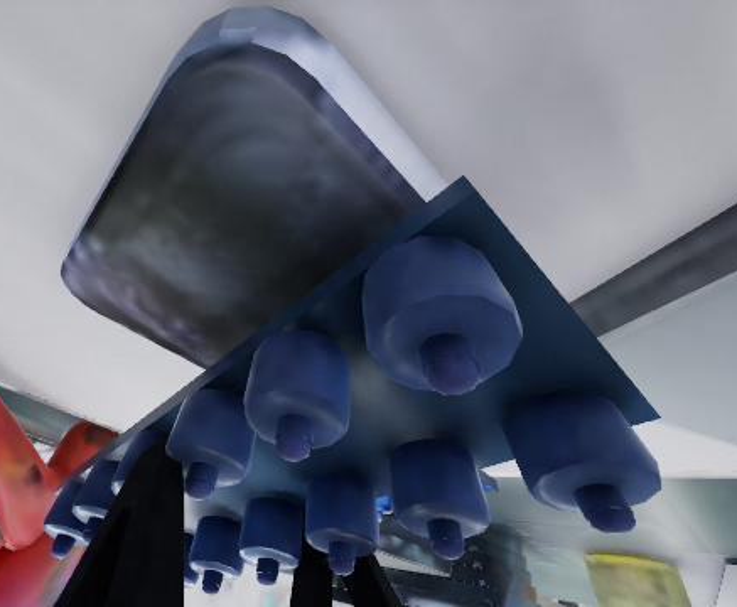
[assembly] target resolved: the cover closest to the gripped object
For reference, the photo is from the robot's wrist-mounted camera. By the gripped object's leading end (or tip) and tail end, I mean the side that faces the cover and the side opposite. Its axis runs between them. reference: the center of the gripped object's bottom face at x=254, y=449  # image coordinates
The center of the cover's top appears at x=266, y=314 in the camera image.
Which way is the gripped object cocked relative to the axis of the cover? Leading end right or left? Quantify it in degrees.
1° left
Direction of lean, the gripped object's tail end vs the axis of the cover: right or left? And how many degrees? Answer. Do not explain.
1° right
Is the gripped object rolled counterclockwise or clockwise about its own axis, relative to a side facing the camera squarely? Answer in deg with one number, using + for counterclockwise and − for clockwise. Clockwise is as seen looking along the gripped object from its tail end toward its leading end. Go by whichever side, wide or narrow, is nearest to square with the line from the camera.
-35
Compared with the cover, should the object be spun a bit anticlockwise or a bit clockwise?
clockwise
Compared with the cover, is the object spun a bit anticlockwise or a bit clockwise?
anticlockwise
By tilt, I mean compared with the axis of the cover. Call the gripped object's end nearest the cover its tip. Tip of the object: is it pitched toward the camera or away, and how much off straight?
Away, 15°
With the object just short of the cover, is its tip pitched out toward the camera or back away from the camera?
Back away from the camera
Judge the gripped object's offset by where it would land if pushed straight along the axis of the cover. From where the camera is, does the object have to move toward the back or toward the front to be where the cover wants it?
front
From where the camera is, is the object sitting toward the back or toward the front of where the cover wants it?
back
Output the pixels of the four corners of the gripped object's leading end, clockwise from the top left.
x=62, y=478, x=463, y=174, x=640, y=392, x=187, y=538
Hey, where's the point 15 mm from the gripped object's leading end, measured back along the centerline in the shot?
x=245, y=501
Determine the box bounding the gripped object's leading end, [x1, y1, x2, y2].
[62, 174, 640, 538]
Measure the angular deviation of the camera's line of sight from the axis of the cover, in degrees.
55
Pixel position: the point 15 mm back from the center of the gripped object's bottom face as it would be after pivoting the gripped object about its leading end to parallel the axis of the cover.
x=243, y=505
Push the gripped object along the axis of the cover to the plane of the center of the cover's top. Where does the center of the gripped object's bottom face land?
x=276, y=345
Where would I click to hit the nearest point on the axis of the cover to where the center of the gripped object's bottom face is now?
x=239, y=427
